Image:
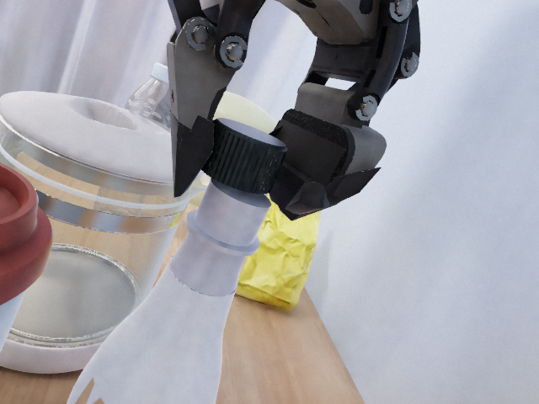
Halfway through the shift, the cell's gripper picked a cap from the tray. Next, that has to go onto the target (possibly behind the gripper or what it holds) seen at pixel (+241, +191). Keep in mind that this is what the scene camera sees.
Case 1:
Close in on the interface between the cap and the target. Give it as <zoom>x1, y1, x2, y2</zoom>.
<zoom>170, 120, 300, 250</zoom>
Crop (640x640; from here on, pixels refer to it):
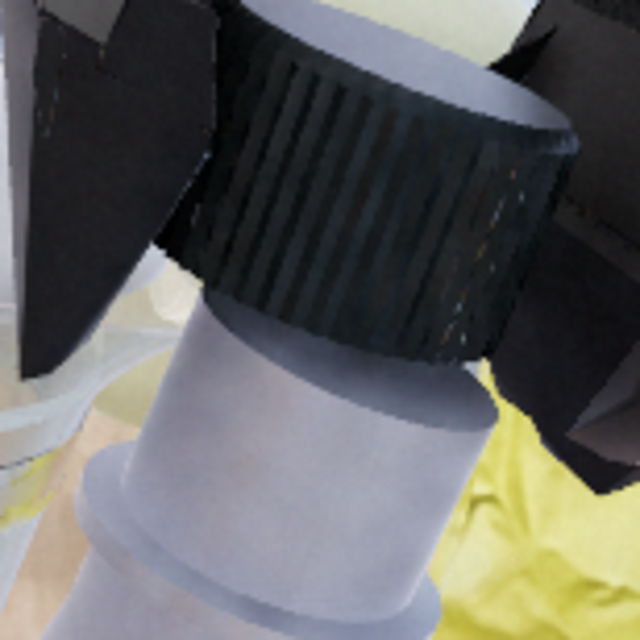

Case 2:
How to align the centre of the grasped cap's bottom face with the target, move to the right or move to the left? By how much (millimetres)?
right, 4.7 mm

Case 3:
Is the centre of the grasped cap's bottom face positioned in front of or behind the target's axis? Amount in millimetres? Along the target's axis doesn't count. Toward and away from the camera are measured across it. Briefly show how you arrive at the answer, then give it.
Leading end at (321, 277), target at (353, 349)
Gap along the axis ≈ 2.8 mm
Pushed straight on, it lands at (308, 307)
Its miss has a component of 19.1 px away from the viewer
Scale that way ≈ 3.36 px/mm
Offset = 19.1 / 3.36 = 5.7 mm
So: behind, 5.7 mm

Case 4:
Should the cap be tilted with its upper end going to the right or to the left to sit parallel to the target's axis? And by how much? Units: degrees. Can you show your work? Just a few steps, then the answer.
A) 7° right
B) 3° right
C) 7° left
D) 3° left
Leading end at (321, 277)
10 mm back along its center line: (364, 166)
If it were straight, that would be at (370, 169)
The difference has a component of 6.4 px to the left
At about 12.4 px/mm, that's 6.4 / 12.4 = 0.5 mm
Its upper end leans asin(0.5 / 10) = 3° that way, so its leading end points to the right
So: B

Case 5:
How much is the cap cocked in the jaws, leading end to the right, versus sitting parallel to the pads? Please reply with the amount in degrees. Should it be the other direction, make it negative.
0

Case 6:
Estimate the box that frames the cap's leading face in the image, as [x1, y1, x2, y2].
[137, 198, 497, 365]

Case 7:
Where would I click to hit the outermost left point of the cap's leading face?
(142, 207)

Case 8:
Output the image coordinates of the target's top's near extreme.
(335, 396)

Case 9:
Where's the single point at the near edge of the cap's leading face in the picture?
(295, 328)

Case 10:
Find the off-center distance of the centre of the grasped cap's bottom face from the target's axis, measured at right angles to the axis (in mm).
7.4 mm
